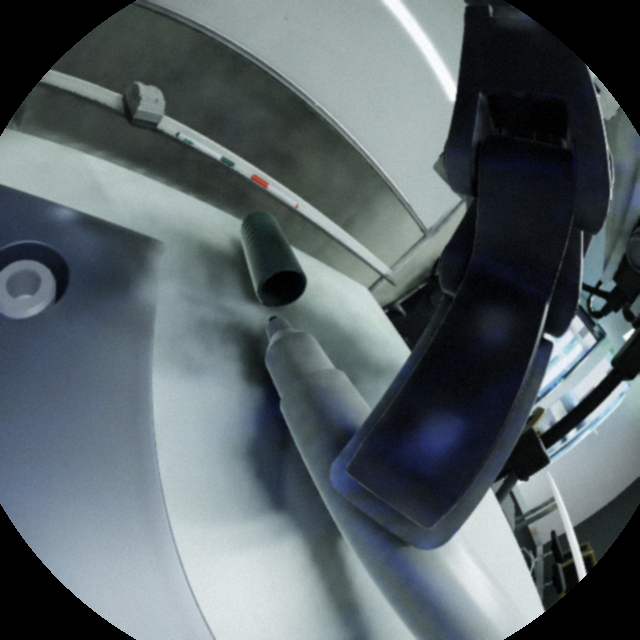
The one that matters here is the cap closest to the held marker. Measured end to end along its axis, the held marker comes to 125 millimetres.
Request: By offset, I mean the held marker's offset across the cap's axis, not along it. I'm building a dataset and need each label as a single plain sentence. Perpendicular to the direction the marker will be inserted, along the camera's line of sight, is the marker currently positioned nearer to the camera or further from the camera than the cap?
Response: It is positioned further from the camera.
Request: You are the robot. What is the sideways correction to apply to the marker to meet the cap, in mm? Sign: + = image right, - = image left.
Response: +6.4 mm
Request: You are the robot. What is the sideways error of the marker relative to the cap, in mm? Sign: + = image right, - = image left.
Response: -6.4 mm
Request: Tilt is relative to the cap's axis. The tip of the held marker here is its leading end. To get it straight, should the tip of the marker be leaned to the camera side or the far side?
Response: Lean it 10° to the camera side.
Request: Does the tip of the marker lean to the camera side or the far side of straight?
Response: It leans to the far side, by 10°.
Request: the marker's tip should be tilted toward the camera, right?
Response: yes
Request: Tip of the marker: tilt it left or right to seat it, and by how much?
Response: Right by 6°
